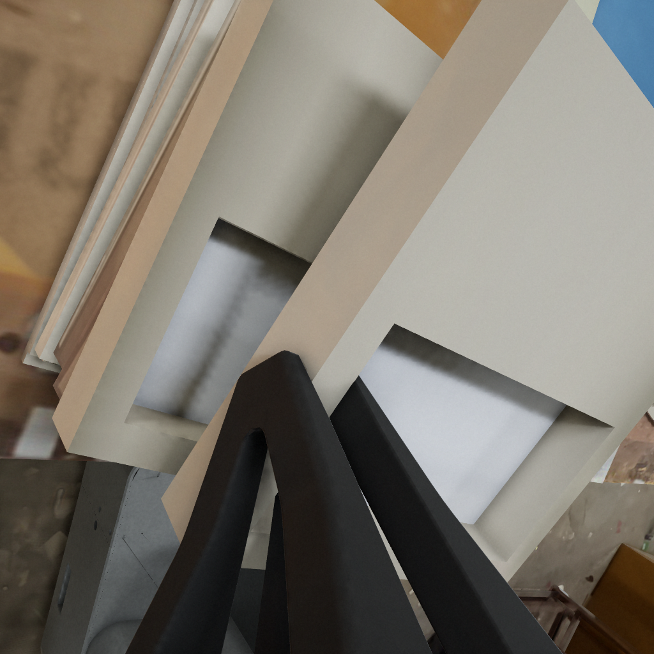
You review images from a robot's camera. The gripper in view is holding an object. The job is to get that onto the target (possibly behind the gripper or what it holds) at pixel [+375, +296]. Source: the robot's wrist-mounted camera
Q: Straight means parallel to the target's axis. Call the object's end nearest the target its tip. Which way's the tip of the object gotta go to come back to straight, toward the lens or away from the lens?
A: Away
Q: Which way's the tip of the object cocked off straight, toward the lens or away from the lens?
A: Toward
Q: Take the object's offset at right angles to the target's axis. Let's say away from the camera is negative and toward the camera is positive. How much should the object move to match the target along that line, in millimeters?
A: +18.4 mm
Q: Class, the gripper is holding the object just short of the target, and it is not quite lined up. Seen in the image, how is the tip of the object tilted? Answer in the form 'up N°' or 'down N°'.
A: up 12°
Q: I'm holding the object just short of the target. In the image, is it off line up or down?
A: down
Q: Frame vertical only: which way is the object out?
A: Toward the bottom
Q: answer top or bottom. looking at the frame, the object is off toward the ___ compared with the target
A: bottom
